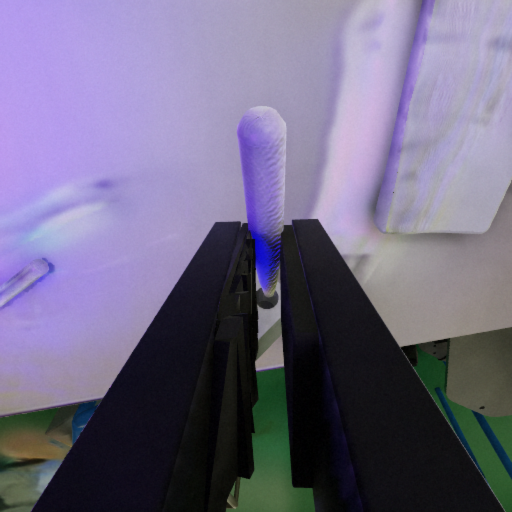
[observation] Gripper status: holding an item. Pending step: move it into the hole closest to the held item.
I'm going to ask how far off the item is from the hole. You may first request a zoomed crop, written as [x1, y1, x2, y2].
[180, 240, 330, 390]
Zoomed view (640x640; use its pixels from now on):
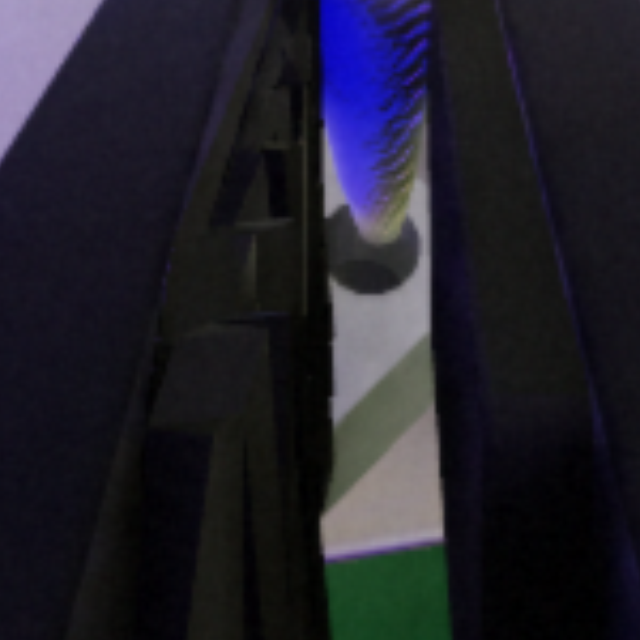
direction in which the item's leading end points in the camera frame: [0.05, 0.54, 0.84]
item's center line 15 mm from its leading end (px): [375, 128]
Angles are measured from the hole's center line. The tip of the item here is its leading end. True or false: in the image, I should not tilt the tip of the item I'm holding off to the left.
False
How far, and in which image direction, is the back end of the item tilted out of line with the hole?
5° to the left
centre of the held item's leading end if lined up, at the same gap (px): [380, 169]
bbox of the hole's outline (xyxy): [318, 198, 420, 294]
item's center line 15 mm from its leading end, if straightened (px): [392, 145]
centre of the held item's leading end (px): [379, 228]
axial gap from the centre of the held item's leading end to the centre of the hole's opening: 17 mm
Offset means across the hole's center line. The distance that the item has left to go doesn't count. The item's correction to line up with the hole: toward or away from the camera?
Away
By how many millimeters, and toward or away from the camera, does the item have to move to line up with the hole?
5 mm away from the camera.
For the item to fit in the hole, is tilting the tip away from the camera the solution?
Yes
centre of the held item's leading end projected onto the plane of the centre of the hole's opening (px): [368, 298]
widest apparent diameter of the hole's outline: 103 px
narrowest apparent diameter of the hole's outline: 95 px
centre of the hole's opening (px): [369, 245]
